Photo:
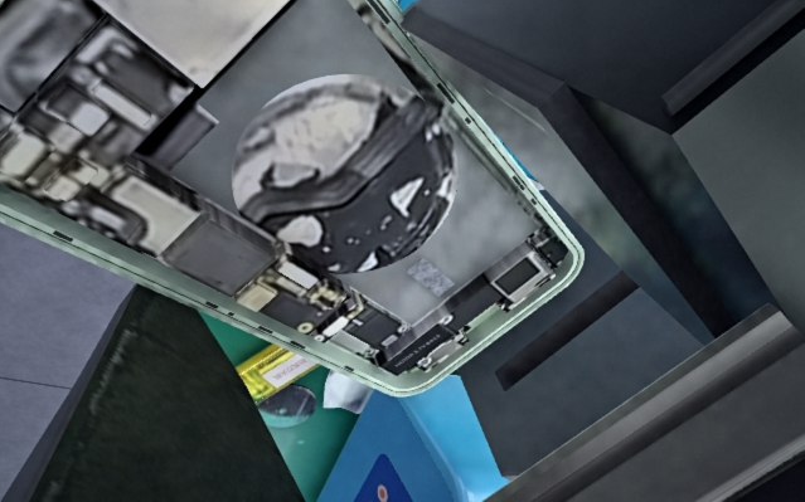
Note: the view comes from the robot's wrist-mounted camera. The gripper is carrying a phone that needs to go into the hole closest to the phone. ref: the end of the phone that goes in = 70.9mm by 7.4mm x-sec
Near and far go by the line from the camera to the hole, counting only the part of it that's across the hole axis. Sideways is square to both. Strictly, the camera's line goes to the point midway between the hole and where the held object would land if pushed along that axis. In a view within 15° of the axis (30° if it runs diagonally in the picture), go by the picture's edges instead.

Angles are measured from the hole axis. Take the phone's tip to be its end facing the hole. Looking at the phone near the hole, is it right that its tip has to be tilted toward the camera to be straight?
Yes
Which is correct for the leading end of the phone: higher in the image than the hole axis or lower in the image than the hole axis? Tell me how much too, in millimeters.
21.4 mm lower
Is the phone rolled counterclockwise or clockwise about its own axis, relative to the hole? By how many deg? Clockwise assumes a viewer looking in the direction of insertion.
0°
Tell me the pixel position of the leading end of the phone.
(492, 330)
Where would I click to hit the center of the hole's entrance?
(582, 316)
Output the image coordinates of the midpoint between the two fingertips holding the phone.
(314, 194)
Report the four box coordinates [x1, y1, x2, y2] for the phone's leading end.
[415, 262, 578, 394]
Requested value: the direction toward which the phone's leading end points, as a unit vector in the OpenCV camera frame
[0.57, 0.45, 0.69]
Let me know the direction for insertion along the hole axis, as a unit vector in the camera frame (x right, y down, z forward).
[0.67, 0.51, 0.54]
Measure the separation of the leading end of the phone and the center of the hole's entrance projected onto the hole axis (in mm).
29.4
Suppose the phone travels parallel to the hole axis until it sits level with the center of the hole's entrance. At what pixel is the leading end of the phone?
(543, 368)
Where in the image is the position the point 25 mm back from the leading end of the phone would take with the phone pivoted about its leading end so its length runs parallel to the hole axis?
(440, 291)
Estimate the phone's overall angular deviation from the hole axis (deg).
11
